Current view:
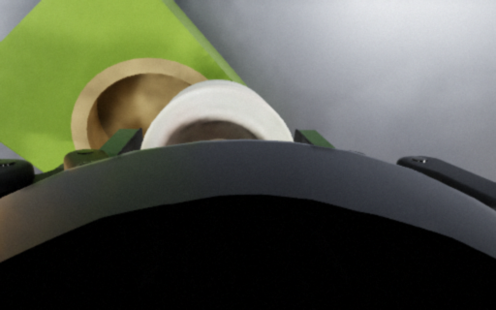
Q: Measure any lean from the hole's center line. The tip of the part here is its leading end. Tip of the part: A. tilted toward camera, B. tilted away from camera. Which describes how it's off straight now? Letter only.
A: B

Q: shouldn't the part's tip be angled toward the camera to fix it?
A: yes

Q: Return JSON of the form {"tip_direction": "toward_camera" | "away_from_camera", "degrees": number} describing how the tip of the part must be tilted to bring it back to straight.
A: {"tip_direction": "toward_camera", "degrees": 16}

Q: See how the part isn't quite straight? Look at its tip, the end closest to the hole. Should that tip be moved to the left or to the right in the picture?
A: Left

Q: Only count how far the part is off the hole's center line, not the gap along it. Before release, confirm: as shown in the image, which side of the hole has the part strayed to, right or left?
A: Right

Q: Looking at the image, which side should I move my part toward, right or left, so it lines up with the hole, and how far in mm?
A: Left, 30 mm

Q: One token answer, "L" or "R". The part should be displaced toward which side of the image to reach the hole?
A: L
